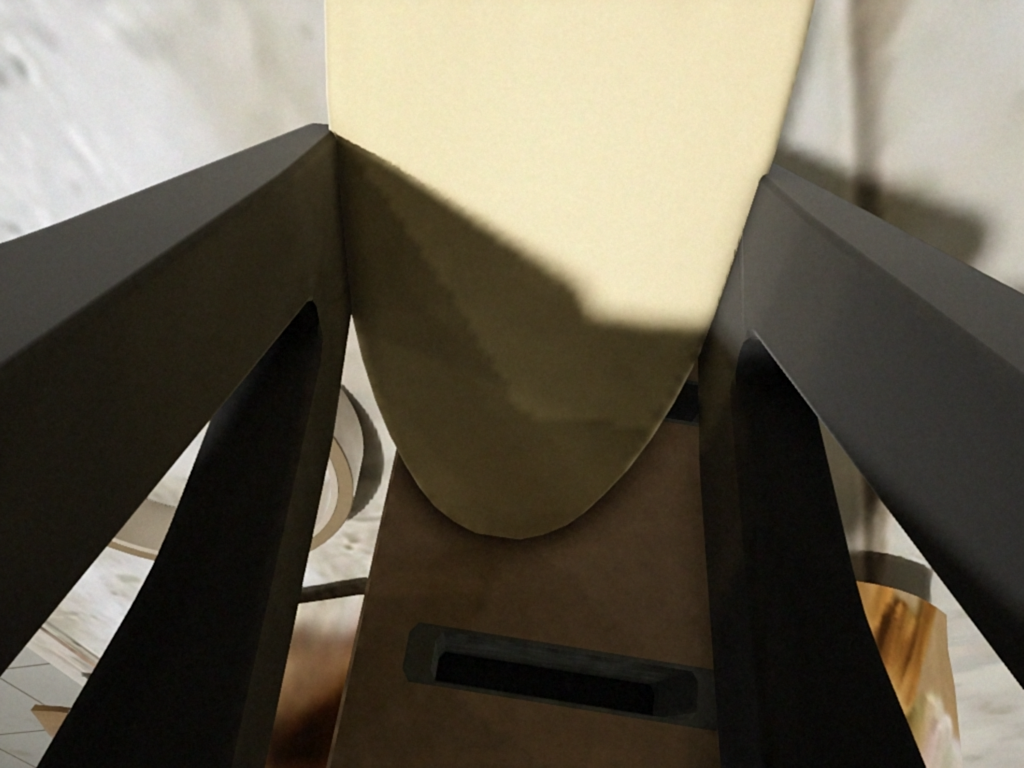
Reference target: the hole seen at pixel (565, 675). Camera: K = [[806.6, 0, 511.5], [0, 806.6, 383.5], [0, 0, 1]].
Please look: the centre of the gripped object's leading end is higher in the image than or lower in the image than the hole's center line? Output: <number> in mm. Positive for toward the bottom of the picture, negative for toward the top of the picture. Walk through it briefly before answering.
Leading end at (499, 526), hole at (565, 675)
Gap along the axis ≈ 2.7 mm
Pushed straight in, it lands at (498, 532)
Its miss has a component of 142.6 px toward the top of the picture
Scale that way ≈ 8.82 px/mm
Offset = 142.6 / 8.82 = 16.2 mm
So: -16.2

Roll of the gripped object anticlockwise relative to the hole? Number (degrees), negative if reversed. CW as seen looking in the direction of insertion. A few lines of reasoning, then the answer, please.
Across its leading end, its midline runs from (455, 520) to (543, 533)
Matched to the hole, that would run from (455, 520) to (543, 533)
So it's rolled about 0°
So: 0

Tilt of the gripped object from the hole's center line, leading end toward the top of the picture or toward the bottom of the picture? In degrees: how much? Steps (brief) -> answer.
Leading end at (499, 526)
50 mm back along its center line: (548, 129)
If it were straight, that would be at (543, 322)
The difference has a component of 221.7 px toward the top of the picture
At about 12.39 px/mm, that's 221.7 / 12.39 = 17.9 mm
Its tail end leans asin(17.9 / 50) = 21° that way, so its leading end points toward the bottom of the picture
So: down, 21 degrees

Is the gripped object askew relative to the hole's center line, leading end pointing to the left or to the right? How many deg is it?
left, 1 degree
